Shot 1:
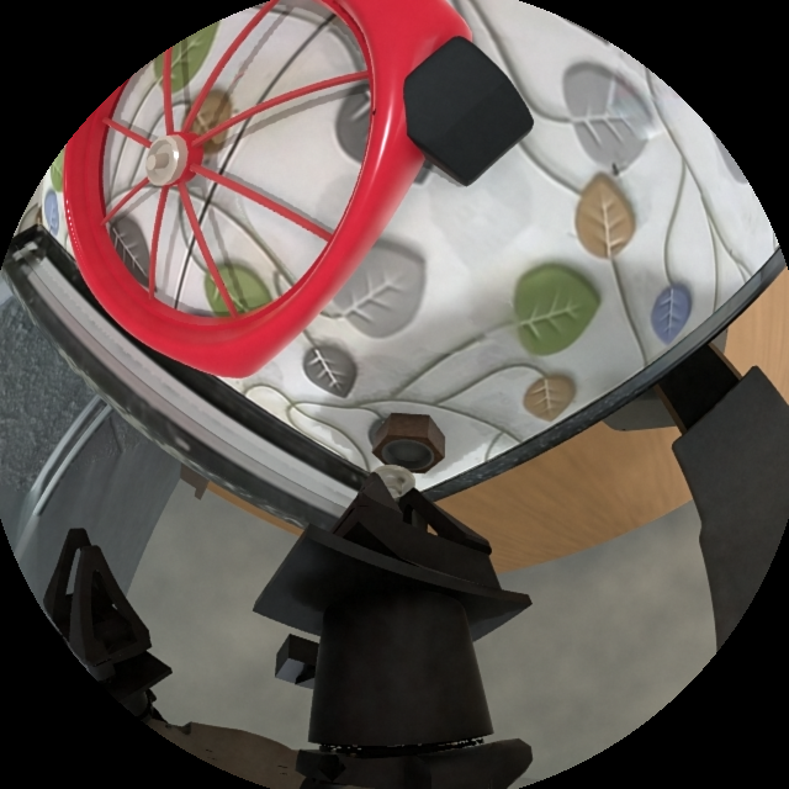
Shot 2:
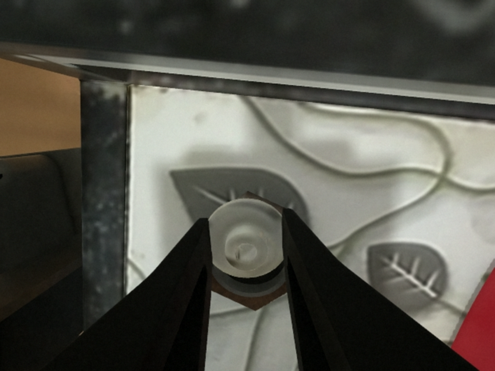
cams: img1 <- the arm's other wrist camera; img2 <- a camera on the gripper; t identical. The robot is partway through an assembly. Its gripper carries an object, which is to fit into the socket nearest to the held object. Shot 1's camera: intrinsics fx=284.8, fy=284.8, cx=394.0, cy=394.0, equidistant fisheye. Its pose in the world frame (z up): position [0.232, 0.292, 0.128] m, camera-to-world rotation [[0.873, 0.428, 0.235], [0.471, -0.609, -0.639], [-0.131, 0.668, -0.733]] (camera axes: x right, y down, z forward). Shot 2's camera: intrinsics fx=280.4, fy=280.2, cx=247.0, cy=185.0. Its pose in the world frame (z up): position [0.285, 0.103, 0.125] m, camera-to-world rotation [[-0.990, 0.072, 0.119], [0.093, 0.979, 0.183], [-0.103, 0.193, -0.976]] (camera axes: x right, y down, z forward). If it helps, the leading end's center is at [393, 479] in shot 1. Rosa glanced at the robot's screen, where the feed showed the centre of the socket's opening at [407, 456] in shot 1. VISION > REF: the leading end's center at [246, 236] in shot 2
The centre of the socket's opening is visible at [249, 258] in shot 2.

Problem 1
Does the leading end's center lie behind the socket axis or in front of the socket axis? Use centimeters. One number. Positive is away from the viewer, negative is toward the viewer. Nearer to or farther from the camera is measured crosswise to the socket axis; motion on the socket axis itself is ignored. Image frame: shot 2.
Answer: -1.39

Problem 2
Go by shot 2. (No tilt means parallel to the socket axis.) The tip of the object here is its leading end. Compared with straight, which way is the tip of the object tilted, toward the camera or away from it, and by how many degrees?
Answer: Toward the camera, 6°

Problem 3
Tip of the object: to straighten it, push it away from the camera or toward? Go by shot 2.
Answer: Away
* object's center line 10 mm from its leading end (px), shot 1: [391, 490]
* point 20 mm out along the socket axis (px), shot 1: [404, 481]
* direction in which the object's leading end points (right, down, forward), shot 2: [0.01, -0.32, 0.95]
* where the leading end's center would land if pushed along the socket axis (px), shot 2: [249, 225]
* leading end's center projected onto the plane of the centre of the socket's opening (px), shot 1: [395, 464]
